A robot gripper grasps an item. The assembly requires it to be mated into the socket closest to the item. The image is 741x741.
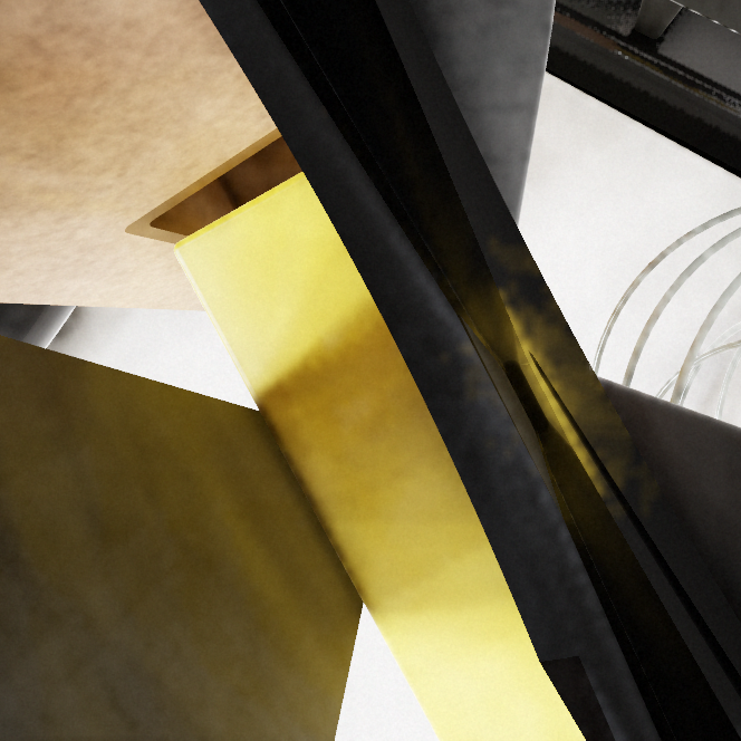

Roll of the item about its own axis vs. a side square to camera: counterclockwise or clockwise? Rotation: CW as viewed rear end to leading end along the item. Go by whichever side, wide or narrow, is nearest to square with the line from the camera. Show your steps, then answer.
Across its leading end, its midline runs from (216, 242) to (387, 147)
Square to the camera, that would run from (207, 241) to (388, 152)
So it's rolled about 15° counterclockwise
Answer: counterclockwise
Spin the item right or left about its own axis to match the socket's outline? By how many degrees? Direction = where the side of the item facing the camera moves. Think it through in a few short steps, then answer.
Across its leading end, its midline runs from (216, 242) to (387, 147)
Matched to the socket, that would run from (216, 242) to (387, 147)
So it's rolled about 0°
Answer: 0°
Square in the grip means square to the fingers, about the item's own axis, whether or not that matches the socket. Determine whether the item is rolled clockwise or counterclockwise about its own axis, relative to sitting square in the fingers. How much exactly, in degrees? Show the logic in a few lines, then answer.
Across its leading end, its midline runs from (216, 242) to (387, 147)
Square in the fingers, that would run from (216, 242) to (387, 147)
So it's rolled about 0°
Answer: 0°
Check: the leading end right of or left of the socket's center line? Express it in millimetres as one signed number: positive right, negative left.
-0.4
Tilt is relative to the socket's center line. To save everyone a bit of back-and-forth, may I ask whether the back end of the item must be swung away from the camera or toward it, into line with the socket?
Toward
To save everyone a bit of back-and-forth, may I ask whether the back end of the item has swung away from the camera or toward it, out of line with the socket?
Away
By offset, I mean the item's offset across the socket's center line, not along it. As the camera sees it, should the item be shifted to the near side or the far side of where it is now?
the far side
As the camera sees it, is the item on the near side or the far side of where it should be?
the near side
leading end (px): (299, 196)
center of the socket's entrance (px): (297, 188)
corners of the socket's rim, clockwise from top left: (145, 225), (358, 86), (412, 160), (258, 254)
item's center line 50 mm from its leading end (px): (459, 506)
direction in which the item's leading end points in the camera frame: [-0.45, -0.89, -0.08]
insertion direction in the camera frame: [-0.46, -0.88, 0.12]
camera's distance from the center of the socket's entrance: 8.7 cm
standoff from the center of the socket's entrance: 3.0 mm
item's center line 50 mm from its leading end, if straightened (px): (471, 528)
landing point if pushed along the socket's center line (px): (289, 177)
